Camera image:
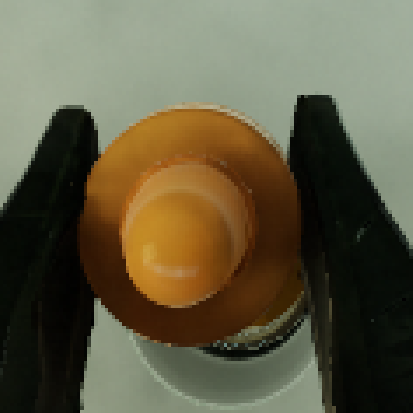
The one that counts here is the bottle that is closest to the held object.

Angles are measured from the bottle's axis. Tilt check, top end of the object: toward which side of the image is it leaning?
Left
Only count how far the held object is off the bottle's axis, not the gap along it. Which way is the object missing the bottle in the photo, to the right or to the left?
It's missing it to the left.
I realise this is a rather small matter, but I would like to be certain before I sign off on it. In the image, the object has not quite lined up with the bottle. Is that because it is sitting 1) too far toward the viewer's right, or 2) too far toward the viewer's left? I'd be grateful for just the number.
2
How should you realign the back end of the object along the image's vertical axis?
Tilt it up
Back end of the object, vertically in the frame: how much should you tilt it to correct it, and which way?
14°, up
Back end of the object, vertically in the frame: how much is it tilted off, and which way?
14°, down
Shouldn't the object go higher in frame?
No
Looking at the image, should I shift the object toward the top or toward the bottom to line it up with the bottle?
Shift it toward the bottom of the image.
